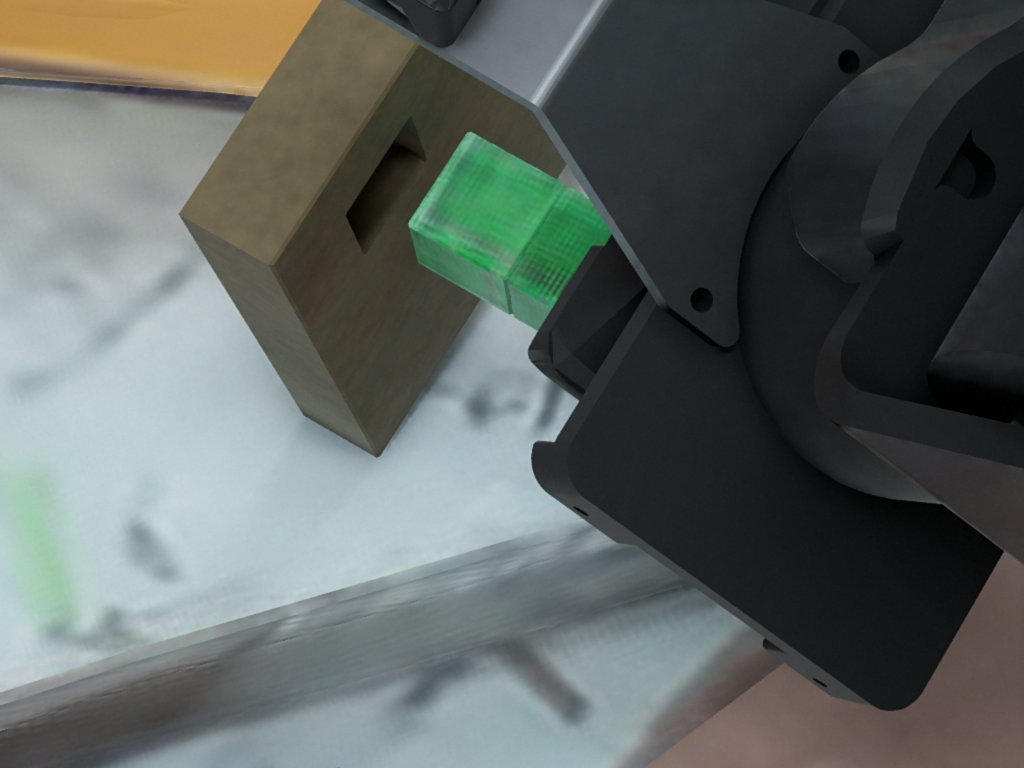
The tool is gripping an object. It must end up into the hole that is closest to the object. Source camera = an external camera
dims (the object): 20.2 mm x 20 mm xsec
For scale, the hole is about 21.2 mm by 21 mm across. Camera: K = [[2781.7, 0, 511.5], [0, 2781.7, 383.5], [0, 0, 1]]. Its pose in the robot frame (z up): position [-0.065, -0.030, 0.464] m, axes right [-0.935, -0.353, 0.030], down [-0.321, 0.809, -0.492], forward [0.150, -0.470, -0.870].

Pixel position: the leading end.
(441, 197)

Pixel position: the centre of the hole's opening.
(387, 186)

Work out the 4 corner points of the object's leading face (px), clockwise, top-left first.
(468, 129), (475, 170), (416, 262), (406, 224)

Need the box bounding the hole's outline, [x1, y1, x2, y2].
[345, 114, 427, 256]

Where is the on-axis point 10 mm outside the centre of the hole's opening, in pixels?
(434, 212)

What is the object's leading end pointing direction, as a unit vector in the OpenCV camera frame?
[-0.85, -0.49, 0.19]

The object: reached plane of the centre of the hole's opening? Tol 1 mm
No

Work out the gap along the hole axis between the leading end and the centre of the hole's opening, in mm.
9 mm

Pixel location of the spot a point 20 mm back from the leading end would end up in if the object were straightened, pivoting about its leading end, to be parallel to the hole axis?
(538, 250)

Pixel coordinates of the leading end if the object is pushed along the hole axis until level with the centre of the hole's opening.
(396, 172)

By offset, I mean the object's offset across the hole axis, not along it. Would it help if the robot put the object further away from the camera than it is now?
No

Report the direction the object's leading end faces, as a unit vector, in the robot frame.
[0.98, -0.18, 0.05]

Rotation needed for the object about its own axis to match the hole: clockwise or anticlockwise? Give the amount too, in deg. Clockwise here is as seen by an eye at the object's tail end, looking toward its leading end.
Anticlockwise, 1.0°

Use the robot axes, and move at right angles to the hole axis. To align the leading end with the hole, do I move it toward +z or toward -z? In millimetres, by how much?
-z, 1 mm

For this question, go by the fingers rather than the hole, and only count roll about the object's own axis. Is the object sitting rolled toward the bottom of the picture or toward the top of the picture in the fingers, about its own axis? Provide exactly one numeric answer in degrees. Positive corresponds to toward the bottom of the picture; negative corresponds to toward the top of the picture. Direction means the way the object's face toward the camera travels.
-1.0

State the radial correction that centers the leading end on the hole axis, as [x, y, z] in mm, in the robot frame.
[0.6, 3.0, -0.7]

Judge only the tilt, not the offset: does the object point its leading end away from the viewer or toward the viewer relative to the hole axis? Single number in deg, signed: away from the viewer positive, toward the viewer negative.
-3.0

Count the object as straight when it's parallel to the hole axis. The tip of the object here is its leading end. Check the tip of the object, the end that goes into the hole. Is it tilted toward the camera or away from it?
Toward the camera

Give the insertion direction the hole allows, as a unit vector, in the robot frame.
[0.98, -0.20, 0.00]

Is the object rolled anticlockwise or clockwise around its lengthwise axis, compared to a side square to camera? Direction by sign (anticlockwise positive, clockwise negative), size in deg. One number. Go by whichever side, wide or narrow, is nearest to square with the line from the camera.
-15.4

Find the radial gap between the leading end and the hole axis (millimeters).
3 mm
